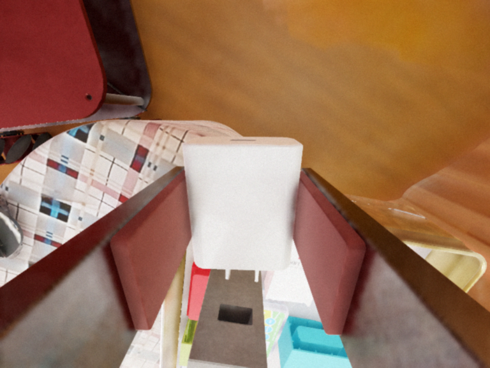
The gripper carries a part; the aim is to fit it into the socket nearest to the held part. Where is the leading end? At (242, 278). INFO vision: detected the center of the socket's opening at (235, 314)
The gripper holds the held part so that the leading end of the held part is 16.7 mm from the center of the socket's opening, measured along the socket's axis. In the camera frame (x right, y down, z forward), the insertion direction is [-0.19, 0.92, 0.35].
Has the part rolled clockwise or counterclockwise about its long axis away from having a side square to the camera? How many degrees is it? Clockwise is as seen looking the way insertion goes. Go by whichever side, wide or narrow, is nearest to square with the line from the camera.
5° clockwise
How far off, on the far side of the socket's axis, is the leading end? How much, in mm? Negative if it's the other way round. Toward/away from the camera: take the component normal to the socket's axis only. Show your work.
Leading end at (242, 278), socket at (235, 314)
Gap along the axis ≈ 16.7 mm
Pushed straight in, it lands at (235, 304)
Its miss has a component of 9.2 px away from the camera
Scale that way ≈ 2.04 px/mm
Offset = 9.2 / 2.04 = 4.5 mm
=> 4.5
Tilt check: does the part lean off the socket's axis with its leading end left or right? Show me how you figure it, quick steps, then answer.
Leading end at (242, 278)
50 mm back along its center line: (242, 170)
If it were straight, that would be at (267, 173)
The difference has a component of 25.2 px left
At about 2.8 px/mm, that's 25.2 / 2.8 = 9.0 mm
Its back end leans asin(9.0 / 50) = 10° that way, so its leading end points right
=> Right
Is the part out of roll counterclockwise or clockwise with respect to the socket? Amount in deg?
3° clockwise
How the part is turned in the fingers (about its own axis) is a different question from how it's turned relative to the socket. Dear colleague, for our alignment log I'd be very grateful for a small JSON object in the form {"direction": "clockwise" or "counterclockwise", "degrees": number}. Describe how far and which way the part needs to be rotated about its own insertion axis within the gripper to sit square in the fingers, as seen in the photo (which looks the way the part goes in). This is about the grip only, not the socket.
{"direction": "counterclockwise", "degrees": 3}
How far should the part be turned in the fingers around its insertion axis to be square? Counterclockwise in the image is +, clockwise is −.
3°
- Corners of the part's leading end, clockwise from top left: (227, 272), (258, 274), (258, 284), (225, 282)
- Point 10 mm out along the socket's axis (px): (239, 298)
